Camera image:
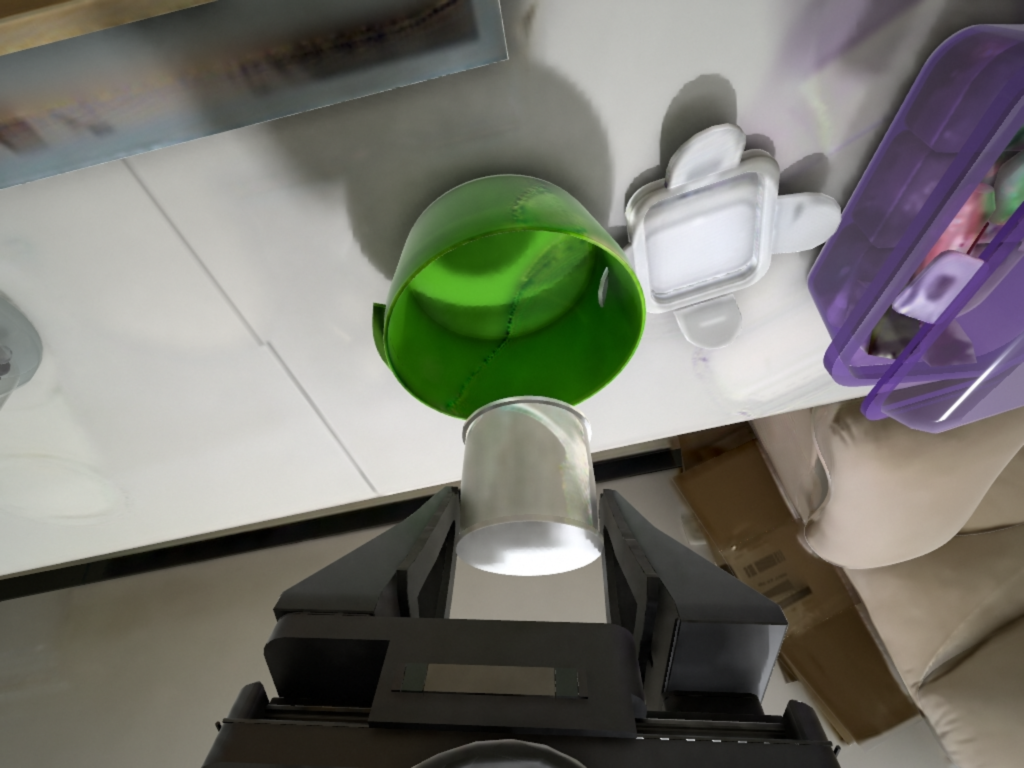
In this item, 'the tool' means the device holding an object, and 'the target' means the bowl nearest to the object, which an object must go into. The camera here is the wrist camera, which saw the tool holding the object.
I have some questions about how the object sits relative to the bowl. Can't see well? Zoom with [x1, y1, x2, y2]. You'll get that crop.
[290, 130, 810, 650]
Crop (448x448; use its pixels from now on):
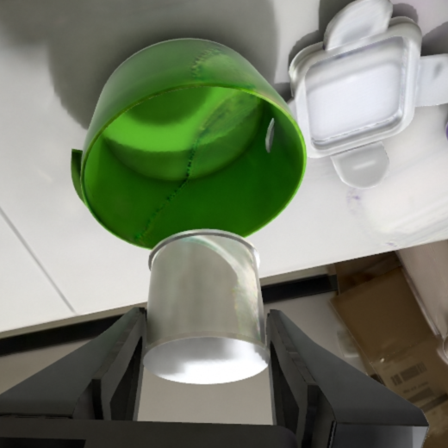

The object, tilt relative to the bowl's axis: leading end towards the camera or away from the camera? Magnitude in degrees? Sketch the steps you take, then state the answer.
Leading end at [203, 261]
30 mm back along its center line: [205, 324]
If it were straight, that would be at [215, 321]
The difference has a component of 1.7 px away from the camera
At about 1.22 px/mm, that's 1.7 / 1.22 = 1.4 mm
Its tail end leans asin(1.4 / 30) = 3° that way, so its leading end points towards the camera
Answer: 3 degrees towards

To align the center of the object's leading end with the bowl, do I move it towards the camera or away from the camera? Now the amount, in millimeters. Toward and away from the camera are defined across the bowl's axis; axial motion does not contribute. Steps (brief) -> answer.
Leading end at [203, 261], bowl at [196, 183]
Gap along the axis ≈ 25.4 mm
Pushed straight in, it lands at [195, 219]
Its miss has a component of 34.7 px away from the camera
Scale that way ≈ 1.49 px/mm
Offset = 34.7 / 1.49 = 23.3 mm
Answer: 23.3 mm towards

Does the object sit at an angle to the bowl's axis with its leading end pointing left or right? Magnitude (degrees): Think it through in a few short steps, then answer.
Leading end at [203, 261]
30 mm back along its center line: [205, 324]
If it were straight, that would be at [215, 321]
The difference has a component of 10.3 px left
At about 2.49 px/mm, that's 10.3 / 2.49 = 4.1 mm
Its tail end leans asin(4.1 / 30) = 8° that way, so its leading end points right
Answer: 8 degrees right

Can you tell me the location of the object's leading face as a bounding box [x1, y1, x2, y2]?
[148, 228, 259, 288]

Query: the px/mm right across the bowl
2.3

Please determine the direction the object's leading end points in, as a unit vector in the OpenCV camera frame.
[0.00, -0.79, 0.62]

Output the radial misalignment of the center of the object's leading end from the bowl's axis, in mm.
23.5
